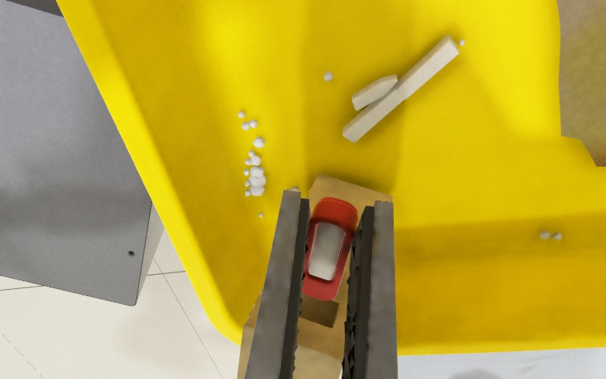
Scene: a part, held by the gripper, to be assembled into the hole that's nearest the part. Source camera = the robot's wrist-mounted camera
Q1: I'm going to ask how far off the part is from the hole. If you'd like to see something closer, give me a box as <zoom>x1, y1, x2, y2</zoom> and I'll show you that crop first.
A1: <zoom>230, 159, 450, 379</zoom>
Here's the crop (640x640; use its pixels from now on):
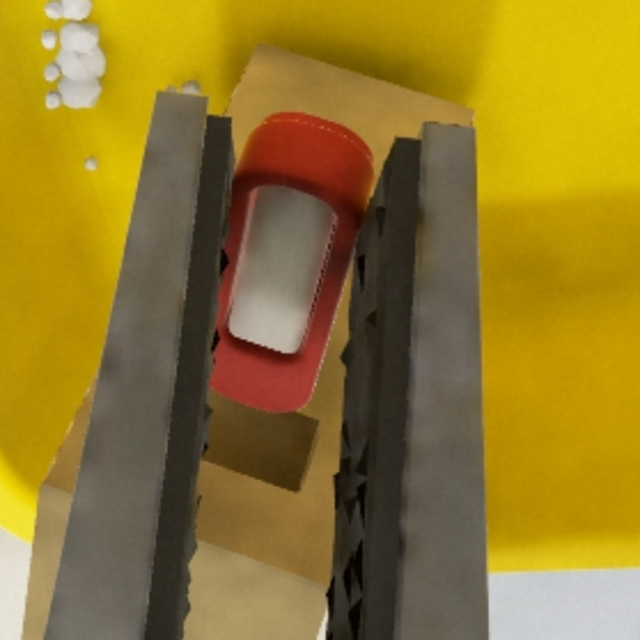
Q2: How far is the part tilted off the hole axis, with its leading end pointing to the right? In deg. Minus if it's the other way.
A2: 0
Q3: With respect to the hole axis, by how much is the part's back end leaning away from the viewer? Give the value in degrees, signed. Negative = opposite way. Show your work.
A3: If it were straight, the part would be seen about 40° from end-on
It's seen about 31° from end-on
Its back end leans 40 - 31 = 9° toward the viewer, so its leading end points away from the viewer
So: -9
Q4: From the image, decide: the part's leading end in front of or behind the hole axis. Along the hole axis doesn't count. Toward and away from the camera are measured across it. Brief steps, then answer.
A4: Leading end at (256, 377), hole at (246, 434)
Gap along the axis ≈ 11.8 mm
Pushed straight in, it lands at (239, 446)
Its miss has a component of 13.3 px toward the viewer
Scale that way ≈ 7.47 px/mm
Offset = 13.3 / 7.47 = 1.8 mm
So: in front
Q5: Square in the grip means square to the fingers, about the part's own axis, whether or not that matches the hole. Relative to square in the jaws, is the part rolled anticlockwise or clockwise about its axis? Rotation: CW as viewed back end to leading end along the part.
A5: clockwise
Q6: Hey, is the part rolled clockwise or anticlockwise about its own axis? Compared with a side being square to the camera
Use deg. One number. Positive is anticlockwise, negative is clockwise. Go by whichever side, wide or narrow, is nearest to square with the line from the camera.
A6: -4
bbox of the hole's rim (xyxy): [166, 377, 324, 494]
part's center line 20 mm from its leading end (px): (282, 268)
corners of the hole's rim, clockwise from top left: (196, 377), (324, 422), (300, 494), (166, 447)
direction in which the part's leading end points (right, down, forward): [-0.10, 0.64, 0.76]
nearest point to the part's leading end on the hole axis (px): (264, 365)
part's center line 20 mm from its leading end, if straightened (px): (289, 244)
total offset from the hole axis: 1.8 mm
